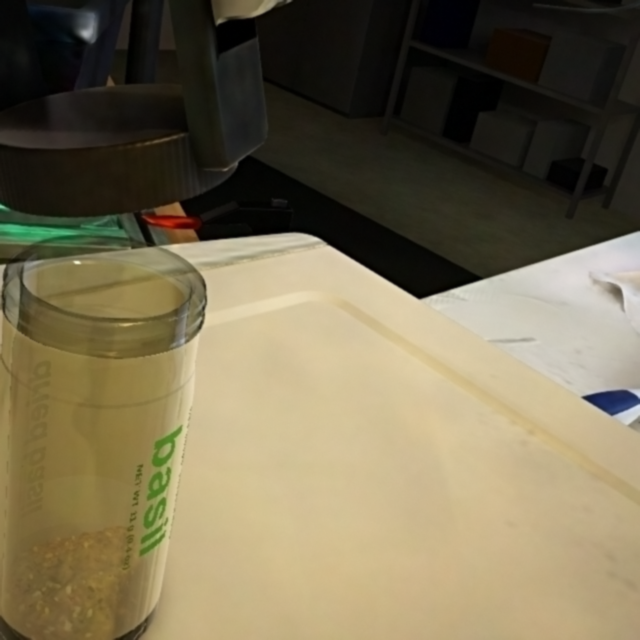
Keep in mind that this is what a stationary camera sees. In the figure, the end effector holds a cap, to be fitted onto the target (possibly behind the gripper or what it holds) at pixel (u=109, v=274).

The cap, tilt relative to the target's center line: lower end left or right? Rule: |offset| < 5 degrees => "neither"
Right

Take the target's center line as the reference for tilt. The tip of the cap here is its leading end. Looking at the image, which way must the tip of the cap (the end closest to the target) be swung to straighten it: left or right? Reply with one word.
left

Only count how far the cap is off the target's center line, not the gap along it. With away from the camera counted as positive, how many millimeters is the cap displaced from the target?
-3.3 mm
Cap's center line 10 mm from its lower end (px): (109, 126)
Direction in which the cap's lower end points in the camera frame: [0.05, 0.88, 0.48]
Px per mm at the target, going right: 4.5
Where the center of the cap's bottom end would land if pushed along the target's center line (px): (106, 281)
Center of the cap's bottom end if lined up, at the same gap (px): (119, 168)
